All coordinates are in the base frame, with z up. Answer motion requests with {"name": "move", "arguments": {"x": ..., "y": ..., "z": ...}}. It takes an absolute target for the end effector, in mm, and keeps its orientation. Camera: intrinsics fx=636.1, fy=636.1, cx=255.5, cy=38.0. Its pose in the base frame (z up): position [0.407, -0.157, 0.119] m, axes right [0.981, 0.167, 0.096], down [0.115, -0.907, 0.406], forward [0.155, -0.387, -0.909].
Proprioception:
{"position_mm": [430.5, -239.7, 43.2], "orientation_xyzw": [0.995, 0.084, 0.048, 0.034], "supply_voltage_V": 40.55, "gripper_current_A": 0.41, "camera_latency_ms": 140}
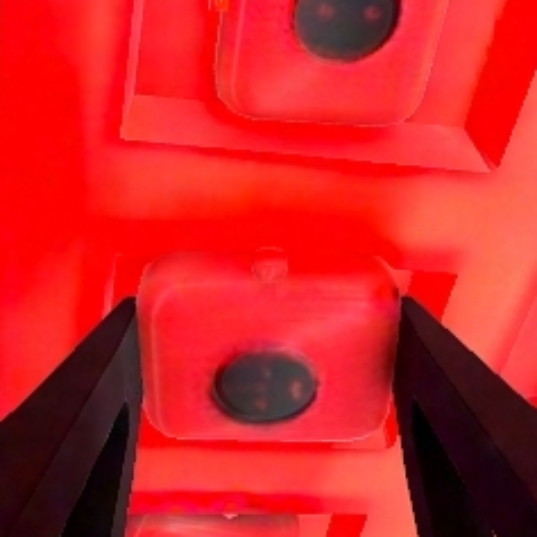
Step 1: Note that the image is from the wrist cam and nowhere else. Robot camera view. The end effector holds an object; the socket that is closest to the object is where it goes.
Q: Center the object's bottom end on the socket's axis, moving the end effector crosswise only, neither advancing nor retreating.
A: {"name": "move", "arguments": {"x": 433.5, "y": -253.5, "z": 43.2}}
